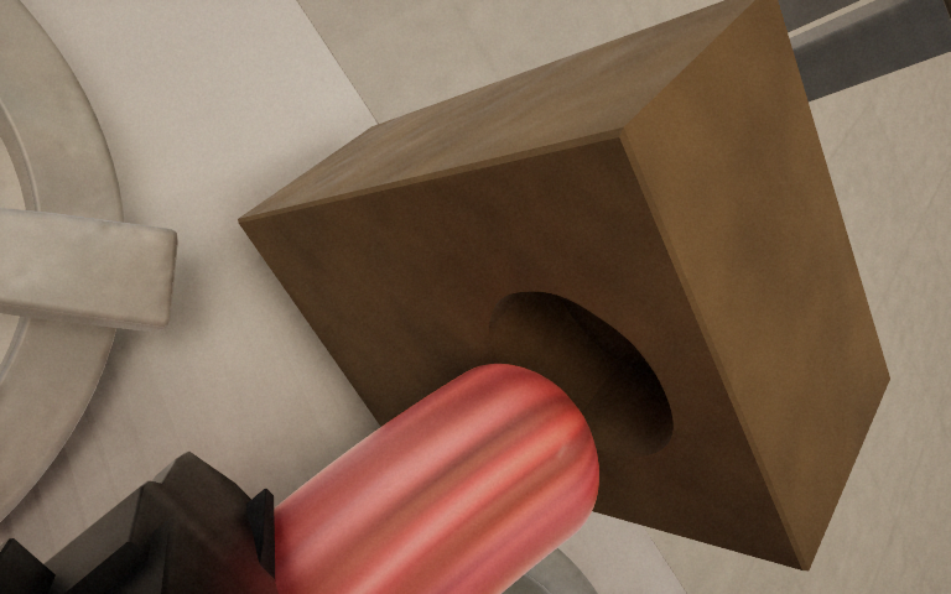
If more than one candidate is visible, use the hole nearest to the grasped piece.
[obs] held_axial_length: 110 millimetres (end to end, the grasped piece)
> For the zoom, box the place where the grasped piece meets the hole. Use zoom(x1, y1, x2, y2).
zoom(300, 94, 800, 594)
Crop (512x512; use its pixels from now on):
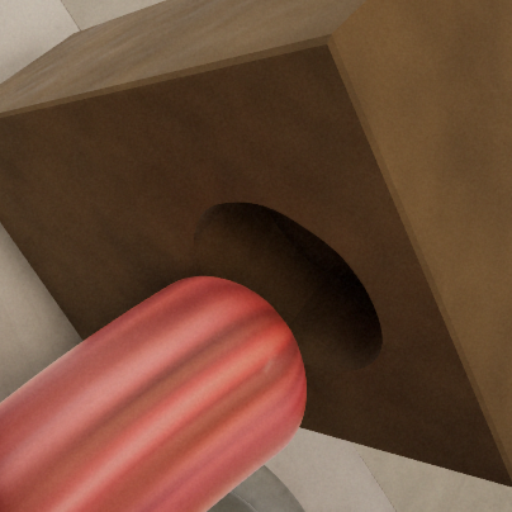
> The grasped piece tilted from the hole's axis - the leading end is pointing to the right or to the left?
Right
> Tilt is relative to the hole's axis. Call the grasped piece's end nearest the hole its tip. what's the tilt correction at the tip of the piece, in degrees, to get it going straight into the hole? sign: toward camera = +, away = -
-12°
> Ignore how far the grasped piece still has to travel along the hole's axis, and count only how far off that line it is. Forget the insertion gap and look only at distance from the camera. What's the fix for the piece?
Move it toward the camera.
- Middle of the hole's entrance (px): [282, 290]
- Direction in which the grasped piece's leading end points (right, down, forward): [0.69, -0.65, 0.33]
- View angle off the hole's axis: 57°
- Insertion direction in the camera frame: [0.60, -0.60, 0.53]
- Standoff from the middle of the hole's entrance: 3 mm
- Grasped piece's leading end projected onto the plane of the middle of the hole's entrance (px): [277, 294]
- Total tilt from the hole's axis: 13°
